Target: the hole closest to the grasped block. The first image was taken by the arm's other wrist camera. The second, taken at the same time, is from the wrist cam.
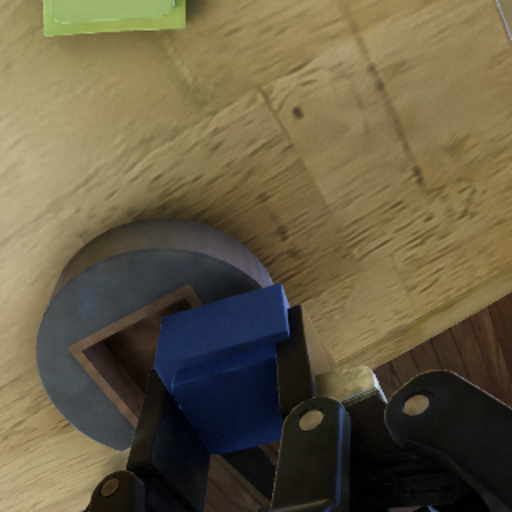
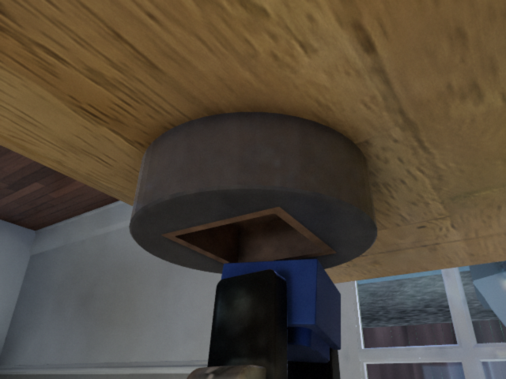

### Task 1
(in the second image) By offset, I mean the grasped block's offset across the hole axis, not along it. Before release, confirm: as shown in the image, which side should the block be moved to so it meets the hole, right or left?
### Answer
Left

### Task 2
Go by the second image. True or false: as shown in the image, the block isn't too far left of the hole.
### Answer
True

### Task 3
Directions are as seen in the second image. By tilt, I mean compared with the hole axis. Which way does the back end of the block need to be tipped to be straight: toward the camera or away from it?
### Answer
The back end needs to be tipped away from the camera.

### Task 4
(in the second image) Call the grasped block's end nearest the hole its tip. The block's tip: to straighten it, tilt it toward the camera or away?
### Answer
Toward, by 4.7°.

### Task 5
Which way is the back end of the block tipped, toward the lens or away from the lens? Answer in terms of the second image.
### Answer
Toward the lens

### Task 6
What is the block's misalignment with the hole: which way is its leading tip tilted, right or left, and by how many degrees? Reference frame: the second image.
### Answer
Right, 5.4 degrees

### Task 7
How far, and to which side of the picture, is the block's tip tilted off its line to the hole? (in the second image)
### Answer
5.4° to the right

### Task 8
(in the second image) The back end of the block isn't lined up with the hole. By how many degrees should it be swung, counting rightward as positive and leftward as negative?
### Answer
+5.4°

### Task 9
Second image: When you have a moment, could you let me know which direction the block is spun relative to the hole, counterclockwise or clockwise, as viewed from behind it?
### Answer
Clockwise

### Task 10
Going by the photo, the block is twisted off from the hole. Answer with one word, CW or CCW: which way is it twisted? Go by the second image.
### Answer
CW

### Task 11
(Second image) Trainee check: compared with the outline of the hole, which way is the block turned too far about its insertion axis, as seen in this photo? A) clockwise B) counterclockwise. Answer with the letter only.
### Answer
A

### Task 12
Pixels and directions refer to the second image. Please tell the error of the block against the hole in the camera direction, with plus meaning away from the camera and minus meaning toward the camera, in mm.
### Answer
+20.7 mm

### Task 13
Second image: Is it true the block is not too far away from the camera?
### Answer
No
